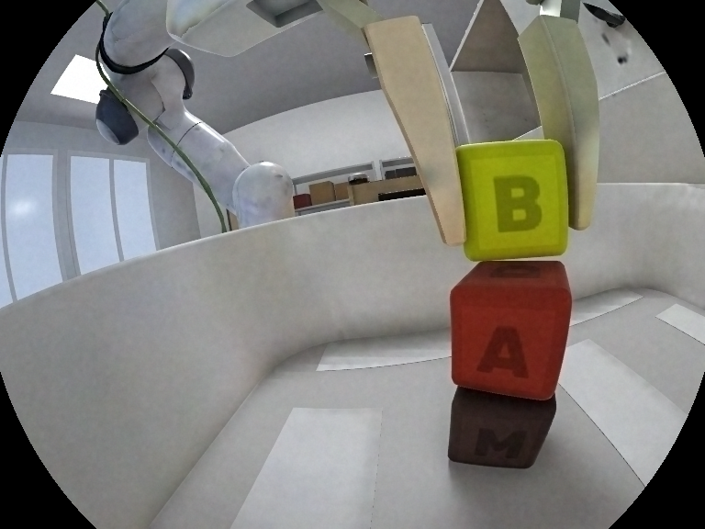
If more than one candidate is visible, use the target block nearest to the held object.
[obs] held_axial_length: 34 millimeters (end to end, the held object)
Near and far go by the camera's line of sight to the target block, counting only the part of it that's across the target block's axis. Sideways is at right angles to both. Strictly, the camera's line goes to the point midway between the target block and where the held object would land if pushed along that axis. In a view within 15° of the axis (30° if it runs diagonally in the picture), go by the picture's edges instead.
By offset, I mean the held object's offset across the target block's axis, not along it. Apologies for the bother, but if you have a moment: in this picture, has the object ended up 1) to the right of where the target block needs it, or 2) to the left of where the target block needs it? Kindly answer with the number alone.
2

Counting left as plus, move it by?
-2 mm

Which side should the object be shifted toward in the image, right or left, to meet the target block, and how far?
Right, 2 mm

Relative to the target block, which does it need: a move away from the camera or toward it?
toward

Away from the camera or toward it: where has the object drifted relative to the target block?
Away from it

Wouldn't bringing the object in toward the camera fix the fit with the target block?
Yes

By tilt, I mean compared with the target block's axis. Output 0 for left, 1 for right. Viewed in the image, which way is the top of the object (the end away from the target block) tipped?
1

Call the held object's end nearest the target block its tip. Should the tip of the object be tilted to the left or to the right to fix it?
The tip should be tilted to the right.

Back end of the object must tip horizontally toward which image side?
Left

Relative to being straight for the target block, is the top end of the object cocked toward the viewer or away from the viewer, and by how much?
Toward the viewer, 7°

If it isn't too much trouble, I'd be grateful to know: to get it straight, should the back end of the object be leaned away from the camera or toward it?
Away
